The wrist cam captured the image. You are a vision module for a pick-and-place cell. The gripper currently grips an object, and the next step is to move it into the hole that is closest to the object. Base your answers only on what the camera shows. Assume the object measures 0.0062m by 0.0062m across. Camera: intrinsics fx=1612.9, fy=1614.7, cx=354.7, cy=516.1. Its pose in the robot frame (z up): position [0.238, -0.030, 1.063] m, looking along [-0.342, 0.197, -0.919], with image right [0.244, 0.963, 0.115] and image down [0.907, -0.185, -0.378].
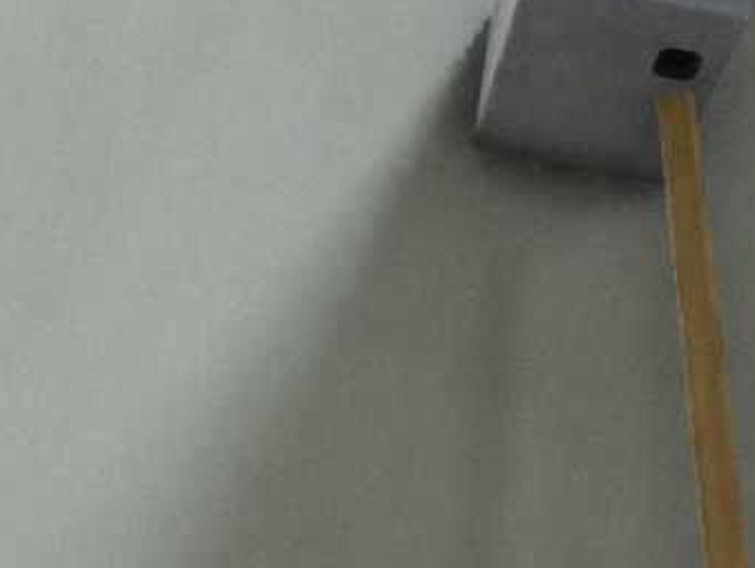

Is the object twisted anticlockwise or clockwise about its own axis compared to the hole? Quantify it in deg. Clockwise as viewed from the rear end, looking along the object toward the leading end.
anticlockwise, 21°
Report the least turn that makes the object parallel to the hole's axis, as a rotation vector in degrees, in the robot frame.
[2, 6, -7]
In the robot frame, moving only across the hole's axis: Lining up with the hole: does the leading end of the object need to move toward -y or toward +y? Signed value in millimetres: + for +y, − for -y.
0
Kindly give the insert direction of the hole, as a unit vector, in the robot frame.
[-0.92, 0.39, 0.00]
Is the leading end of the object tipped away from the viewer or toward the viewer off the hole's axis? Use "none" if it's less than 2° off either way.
away
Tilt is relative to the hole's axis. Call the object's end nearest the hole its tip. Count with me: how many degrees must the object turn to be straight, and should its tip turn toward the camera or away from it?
4 degrees, toward the camera.
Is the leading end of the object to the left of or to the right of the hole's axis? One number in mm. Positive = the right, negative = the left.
0
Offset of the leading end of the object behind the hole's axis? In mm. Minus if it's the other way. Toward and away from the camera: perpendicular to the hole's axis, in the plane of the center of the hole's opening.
-1
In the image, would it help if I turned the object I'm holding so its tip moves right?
Yes
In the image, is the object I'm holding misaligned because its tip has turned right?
No
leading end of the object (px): x=675, y=102
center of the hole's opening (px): x=677, y=64
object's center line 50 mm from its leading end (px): x=702, y=342
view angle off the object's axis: 48°
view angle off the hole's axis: 50°
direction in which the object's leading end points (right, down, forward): [0.01, -0.88, 0.48]
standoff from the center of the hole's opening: 9 mm
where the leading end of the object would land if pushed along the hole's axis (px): x=679, y=62
